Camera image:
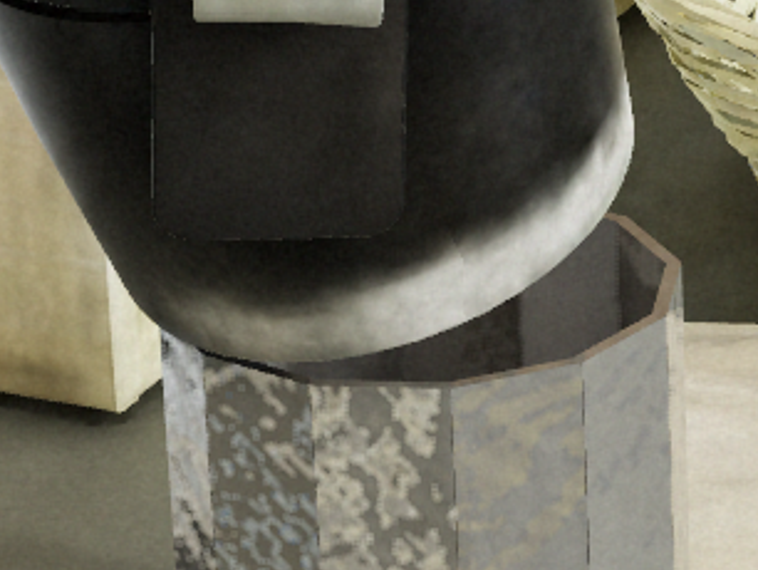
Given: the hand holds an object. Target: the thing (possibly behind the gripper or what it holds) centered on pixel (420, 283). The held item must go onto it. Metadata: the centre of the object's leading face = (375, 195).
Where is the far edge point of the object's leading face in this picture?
(356, 51)
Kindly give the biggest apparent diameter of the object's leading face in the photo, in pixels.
535 px
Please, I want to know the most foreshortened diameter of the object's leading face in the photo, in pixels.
297 px
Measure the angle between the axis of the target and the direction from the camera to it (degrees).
67.0 degrees
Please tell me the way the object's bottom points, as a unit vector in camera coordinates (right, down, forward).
[0.32, 0.78, 0.55]
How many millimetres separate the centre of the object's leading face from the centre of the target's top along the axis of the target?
9.2 mm
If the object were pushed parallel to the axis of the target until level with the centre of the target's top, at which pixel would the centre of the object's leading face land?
(380, 285)
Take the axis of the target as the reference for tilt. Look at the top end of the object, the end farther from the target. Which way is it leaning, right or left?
Left
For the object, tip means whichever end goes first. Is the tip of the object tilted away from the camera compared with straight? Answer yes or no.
yes
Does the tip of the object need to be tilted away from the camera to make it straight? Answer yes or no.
no
